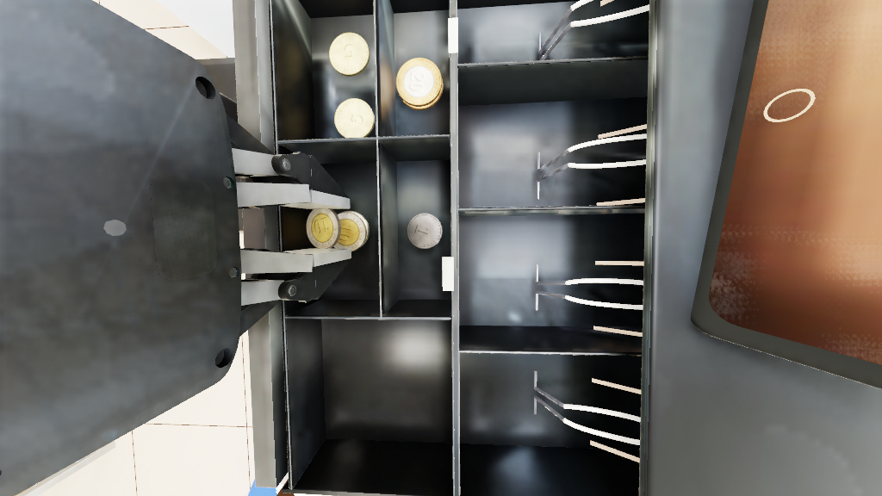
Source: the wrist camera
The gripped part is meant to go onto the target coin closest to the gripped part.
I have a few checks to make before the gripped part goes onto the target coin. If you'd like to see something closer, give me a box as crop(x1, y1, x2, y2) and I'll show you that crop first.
crop(290, 160, 410, 280)
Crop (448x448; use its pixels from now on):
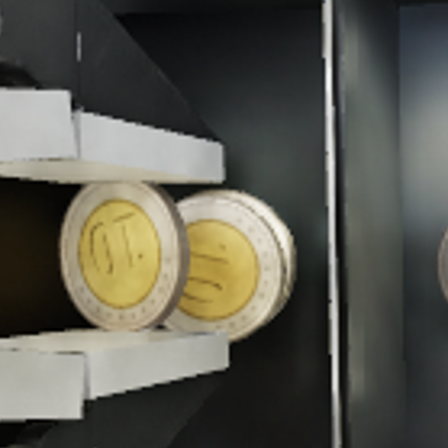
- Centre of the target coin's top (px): [209, 270]
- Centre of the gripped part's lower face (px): [127, 254]
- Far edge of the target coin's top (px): [136, 267]
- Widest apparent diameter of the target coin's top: 150 px
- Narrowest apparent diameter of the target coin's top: 144 px
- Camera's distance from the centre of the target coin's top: 18.4 cm
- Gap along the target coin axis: 12 mm
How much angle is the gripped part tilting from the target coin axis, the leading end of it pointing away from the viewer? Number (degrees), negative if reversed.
-19
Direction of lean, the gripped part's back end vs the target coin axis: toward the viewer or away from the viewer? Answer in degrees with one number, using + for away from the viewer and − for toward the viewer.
19
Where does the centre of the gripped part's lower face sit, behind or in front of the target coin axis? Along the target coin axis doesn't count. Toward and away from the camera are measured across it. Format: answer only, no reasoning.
Behind
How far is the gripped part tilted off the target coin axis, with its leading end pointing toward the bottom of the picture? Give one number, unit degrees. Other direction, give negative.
-2
